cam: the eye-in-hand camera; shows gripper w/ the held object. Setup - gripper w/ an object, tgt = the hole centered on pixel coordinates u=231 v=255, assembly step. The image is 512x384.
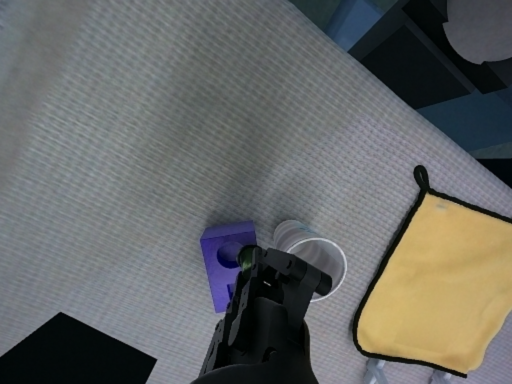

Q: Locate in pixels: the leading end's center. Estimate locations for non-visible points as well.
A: (250, 256)
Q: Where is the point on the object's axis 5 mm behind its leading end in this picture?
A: (251, 259)
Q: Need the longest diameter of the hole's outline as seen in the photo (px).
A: 30 px
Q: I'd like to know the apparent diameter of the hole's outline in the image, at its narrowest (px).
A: 27 px
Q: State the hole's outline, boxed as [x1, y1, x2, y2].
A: [216, 241, 246, 268]
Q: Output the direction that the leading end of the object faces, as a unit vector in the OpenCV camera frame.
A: [-0.14, -0.24, 0.96]
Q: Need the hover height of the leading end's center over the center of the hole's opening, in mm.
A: 10.3 mm
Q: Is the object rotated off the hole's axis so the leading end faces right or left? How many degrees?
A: Left, 3°
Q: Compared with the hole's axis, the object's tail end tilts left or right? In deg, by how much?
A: Right, 3°
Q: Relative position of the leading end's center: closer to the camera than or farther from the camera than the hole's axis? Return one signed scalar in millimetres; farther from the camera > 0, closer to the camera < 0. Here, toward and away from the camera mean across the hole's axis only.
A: -2.8
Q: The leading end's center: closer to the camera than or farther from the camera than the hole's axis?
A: Closer
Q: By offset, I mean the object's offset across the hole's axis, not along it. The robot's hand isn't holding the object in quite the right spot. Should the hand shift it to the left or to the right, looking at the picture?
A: It should shift it to the left.
